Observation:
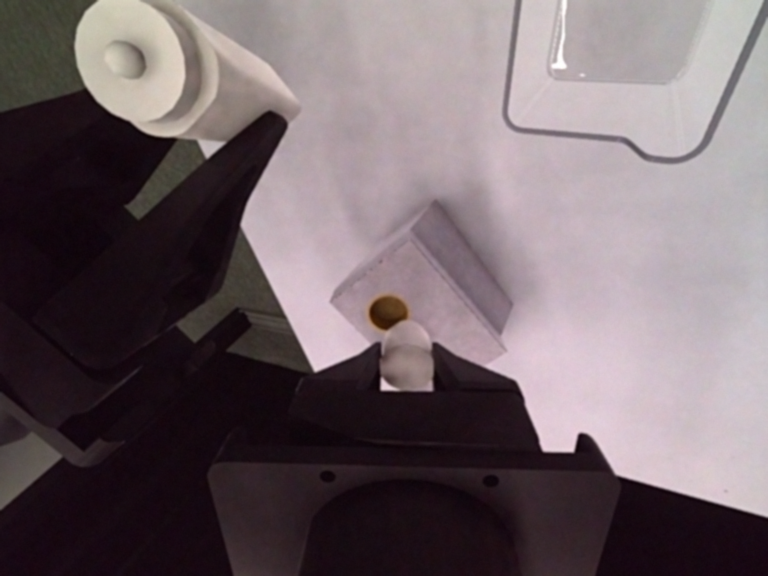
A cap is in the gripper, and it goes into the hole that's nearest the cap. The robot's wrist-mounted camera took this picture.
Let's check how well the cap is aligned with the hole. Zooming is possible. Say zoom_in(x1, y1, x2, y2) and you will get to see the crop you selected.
zoom_in(320, 240, 470, 390)
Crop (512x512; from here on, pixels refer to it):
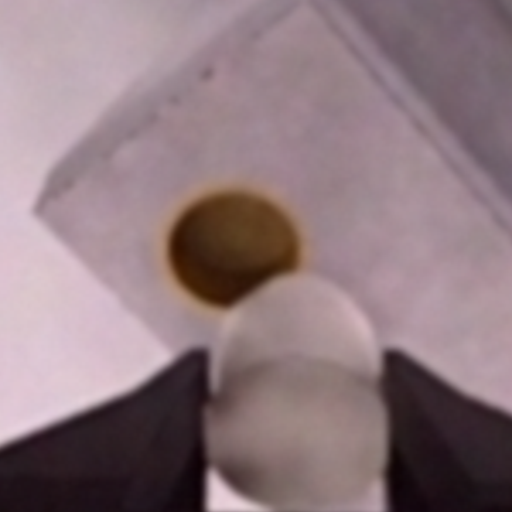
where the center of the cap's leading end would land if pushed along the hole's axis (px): [296, 234]
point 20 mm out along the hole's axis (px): [229, 305]
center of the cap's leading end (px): [296, 342]

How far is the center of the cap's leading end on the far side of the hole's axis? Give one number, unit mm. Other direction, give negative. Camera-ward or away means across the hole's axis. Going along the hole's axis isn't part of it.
-4.1

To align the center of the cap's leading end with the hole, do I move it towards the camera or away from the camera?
away

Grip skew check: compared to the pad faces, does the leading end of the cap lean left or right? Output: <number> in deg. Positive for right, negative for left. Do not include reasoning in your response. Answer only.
0
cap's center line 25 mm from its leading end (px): [297, 432]
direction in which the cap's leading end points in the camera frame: [0.05, -0.39, 0.92]

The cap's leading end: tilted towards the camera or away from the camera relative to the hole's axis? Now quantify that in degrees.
away, 1°
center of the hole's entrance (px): [233, 251]
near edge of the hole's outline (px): [235, 191]
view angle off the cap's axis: 31°
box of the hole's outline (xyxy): [167, 191, 300, 309]
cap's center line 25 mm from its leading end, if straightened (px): [297, 434]
